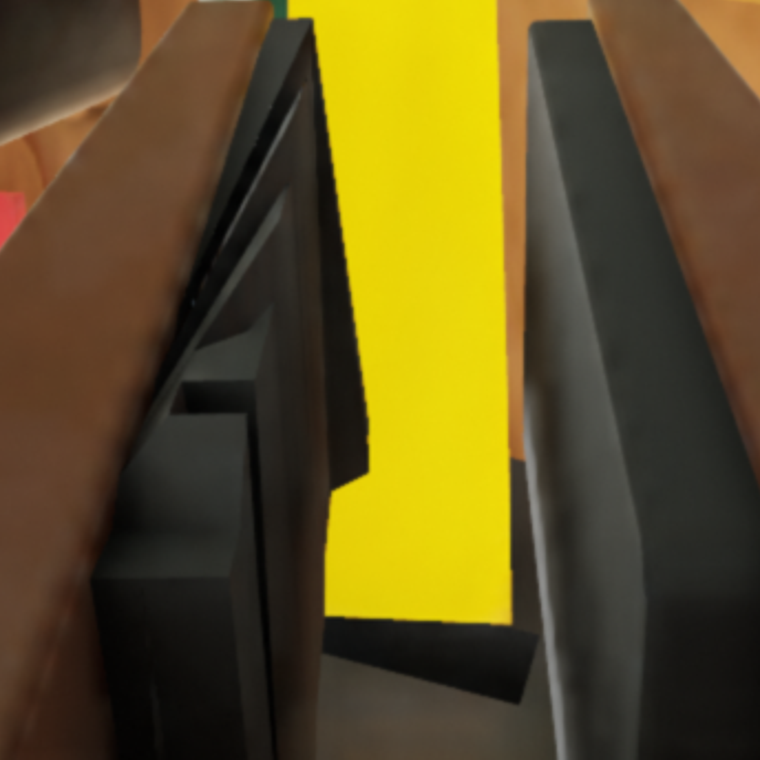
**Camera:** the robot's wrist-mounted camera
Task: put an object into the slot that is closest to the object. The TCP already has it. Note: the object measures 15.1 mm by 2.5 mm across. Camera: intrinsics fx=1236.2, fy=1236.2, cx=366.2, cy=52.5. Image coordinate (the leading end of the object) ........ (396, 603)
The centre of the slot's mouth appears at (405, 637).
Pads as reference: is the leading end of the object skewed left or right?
left

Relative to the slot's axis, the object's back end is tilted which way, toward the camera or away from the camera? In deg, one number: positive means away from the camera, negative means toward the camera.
-1

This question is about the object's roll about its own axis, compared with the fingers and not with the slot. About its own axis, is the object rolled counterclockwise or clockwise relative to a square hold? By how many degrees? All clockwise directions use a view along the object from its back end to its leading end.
clockwise, 1°

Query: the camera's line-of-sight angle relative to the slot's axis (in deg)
40°

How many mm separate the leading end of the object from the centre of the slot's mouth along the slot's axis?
7 mm

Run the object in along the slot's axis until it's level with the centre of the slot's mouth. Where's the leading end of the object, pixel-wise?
(406, 678)

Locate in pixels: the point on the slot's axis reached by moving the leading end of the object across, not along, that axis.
(396, 563)

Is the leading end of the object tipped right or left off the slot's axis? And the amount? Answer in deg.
left, 5°

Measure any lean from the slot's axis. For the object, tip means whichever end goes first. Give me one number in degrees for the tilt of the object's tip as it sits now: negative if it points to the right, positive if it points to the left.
+5°

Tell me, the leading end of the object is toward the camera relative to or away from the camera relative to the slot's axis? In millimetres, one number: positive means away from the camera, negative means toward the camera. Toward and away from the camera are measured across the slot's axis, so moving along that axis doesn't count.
-3

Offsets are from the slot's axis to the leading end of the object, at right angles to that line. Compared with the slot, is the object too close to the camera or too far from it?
Too close

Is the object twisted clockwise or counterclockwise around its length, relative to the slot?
counterclockwise
